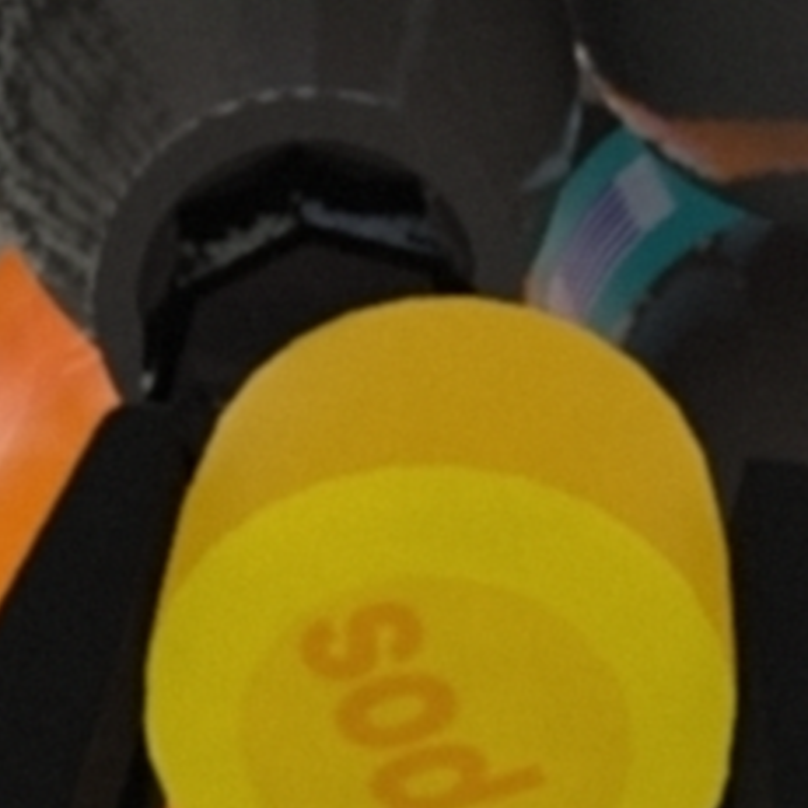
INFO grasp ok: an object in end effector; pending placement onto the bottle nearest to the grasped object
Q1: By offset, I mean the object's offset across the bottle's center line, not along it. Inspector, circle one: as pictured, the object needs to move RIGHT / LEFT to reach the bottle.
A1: Left

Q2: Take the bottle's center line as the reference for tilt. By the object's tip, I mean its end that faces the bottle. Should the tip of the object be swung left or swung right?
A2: It should be swung left.

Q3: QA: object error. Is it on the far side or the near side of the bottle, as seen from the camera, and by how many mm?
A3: Near side, 3 mm

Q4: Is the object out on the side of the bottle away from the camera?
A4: No
